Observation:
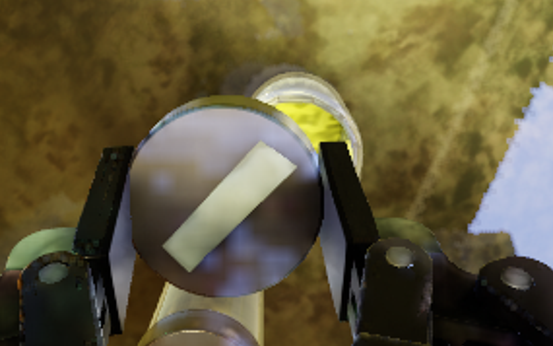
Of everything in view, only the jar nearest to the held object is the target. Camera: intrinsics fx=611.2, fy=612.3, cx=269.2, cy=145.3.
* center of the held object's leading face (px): [227, 188]
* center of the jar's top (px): [295, 165]
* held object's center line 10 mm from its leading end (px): [226, 200]
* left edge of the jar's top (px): [227, 165]
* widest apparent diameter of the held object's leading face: 191 px
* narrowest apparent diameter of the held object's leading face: 182 px
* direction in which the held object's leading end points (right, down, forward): [-0.03, -0.20, 0.98]
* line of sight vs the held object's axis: 16°

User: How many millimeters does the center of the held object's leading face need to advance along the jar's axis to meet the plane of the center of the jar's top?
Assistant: Hard to tell when looking along the axis: probably 28 to 47 mm. A side view would help.
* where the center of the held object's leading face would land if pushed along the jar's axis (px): [235, 161]
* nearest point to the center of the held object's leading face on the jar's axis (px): [301, 193]
